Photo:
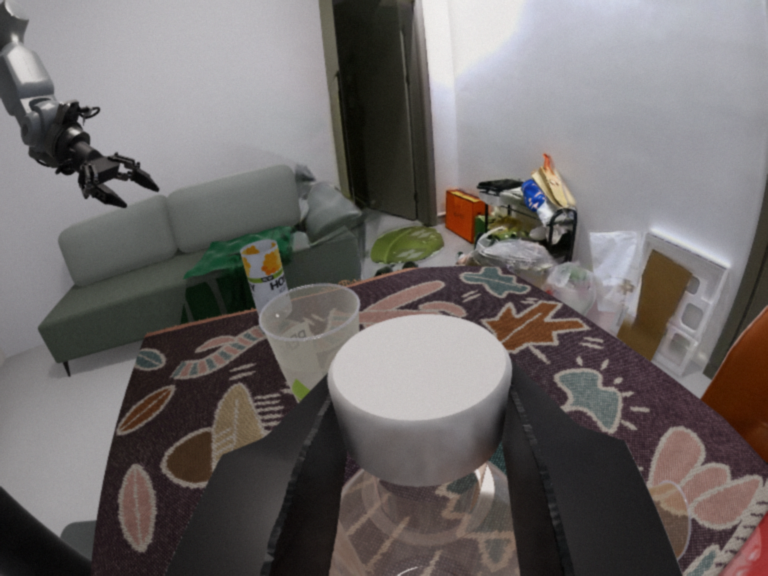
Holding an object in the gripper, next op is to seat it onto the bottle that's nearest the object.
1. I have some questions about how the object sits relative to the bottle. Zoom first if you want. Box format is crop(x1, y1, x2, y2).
crop(260, 206, 630, 576)
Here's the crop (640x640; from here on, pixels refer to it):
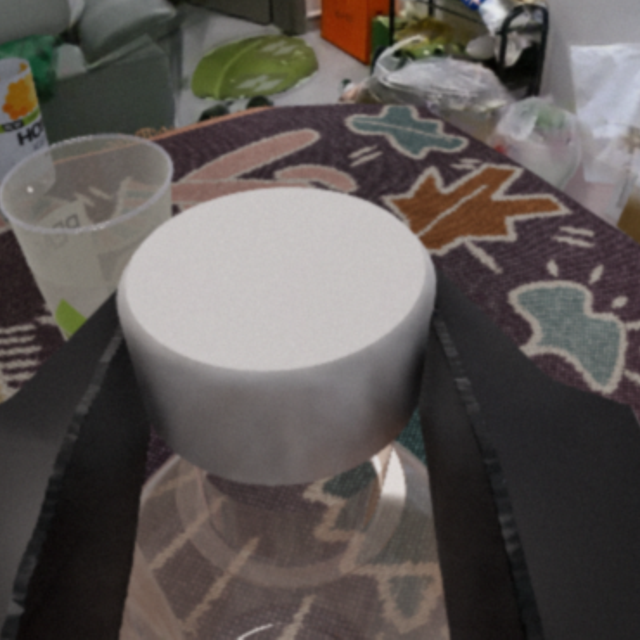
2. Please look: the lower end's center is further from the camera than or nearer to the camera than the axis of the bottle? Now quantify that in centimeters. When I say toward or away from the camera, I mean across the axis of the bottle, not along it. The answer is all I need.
0.39 cm nearer
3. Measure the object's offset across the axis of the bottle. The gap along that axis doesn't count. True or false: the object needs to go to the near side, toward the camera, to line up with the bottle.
False
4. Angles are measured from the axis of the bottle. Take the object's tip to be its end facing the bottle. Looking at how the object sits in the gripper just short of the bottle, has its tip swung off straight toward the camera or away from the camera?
Its tip has swung 4° toward the camera.
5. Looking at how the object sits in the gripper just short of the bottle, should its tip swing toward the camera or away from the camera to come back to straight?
Its tip should swing 4° away from the camera.
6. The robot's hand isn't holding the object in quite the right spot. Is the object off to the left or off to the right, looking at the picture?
It's off to the left.
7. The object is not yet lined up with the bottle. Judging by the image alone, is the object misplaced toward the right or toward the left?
Toward the left
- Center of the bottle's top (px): (292, 478)
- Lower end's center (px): (281, 368)
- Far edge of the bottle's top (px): (291, 390)
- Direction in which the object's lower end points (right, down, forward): [0.11, 0.90, 0.42]
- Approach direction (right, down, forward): [0.09, 0.87, 0.48]
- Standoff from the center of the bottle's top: 3.35 cm
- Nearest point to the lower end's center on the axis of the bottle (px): (293, 343)
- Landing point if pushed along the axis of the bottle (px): (283, 500)
